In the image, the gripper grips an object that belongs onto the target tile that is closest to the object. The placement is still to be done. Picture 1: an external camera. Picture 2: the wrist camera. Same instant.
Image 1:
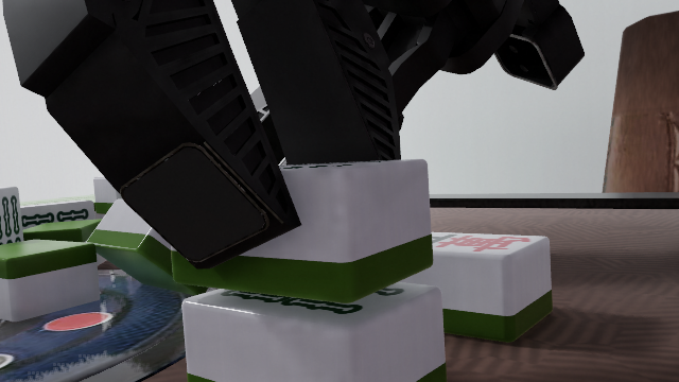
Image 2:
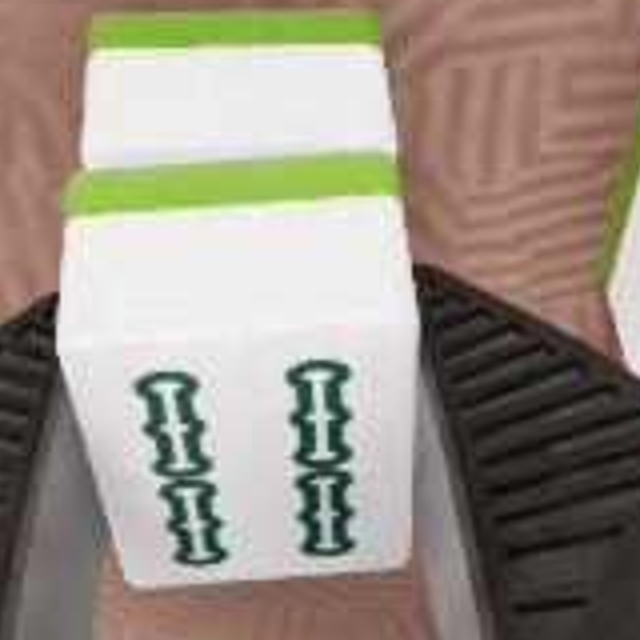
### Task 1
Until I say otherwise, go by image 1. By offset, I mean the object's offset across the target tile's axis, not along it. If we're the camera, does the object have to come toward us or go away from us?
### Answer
toward us

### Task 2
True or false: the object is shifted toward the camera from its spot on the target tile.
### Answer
False

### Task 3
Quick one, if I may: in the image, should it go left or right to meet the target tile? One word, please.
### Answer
right

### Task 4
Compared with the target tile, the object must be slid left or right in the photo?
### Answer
Right

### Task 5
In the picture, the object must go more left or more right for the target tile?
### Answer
More right
